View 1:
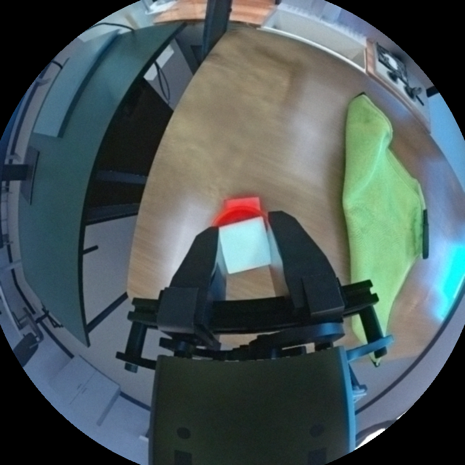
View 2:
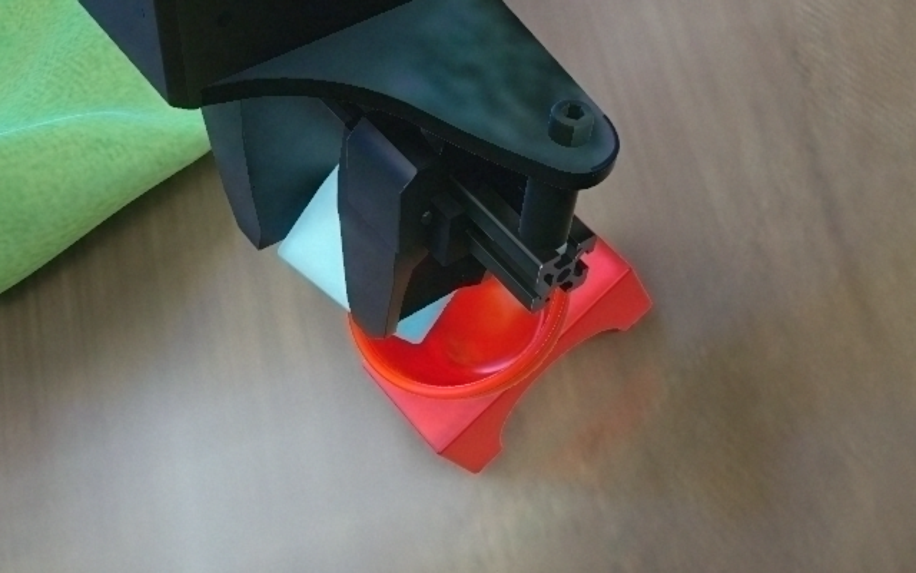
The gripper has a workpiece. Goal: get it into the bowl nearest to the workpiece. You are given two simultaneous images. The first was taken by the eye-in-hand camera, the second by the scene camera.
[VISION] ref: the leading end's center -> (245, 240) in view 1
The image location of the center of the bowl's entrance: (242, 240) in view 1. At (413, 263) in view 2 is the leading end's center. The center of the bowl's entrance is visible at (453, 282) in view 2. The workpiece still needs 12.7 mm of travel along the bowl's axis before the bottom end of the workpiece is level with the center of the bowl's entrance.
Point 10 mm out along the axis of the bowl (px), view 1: (241, 244)
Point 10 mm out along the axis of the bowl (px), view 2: (436, 266)
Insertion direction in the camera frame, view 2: [0.32, 0.31, 0.89]
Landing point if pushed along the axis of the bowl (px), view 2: (435, 284)
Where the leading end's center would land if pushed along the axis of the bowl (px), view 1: (245, 236)
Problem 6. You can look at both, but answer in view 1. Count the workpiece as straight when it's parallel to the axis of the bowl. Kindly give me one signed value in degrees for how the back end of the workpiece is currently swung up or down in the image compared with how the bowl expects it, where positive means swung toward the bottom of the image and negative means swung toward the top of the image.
-7°
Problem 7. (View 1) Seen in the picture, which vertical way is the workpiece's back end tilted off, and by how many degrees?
Up, 7°
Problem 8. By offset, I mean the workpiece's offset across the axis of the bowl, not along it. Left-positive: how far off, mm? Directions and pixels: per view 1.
-2.3 mm
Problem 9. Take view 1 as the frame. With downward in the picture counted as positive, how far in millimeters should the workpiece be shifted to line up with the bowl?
+3.1 mm
